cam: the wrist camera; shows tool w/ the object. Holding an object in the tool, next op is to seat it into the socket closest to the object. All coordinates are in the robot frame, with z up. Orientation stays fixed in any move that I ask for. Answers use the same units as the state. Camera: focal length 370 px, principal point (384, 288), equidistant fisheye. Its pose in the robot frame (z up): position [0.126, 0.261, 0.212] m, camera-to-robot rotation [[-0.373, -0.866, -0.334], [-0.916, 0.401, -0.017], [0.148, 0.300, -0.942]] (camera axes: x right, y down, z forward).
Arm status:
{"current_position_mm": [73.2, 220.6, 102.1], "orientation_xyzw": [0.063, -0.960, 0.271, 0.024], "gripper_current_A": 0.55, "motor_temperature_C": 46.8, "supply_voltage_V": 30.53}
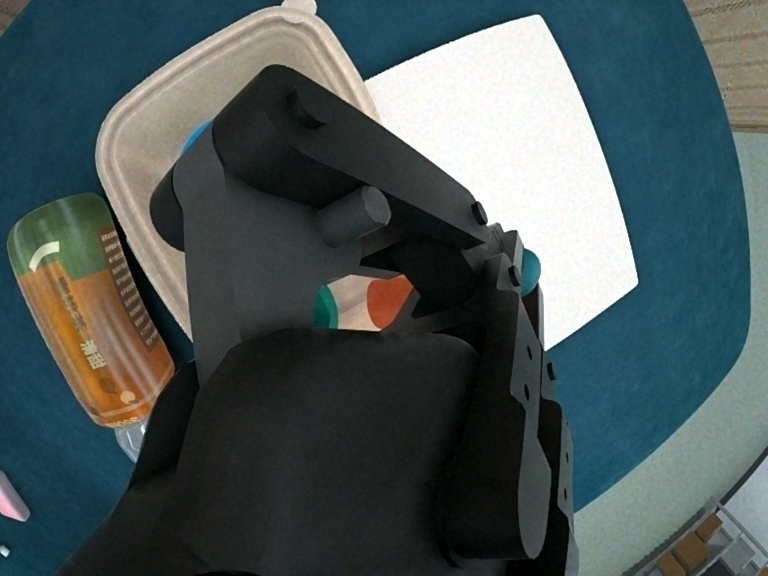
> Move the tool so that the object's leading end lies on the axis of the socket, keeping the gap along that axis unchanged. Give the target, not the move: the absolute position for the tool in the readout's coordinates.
[74.7, 220.2, 101.5]
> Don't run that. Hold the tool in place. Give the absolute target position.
[73.2, 220.6, 102.1]
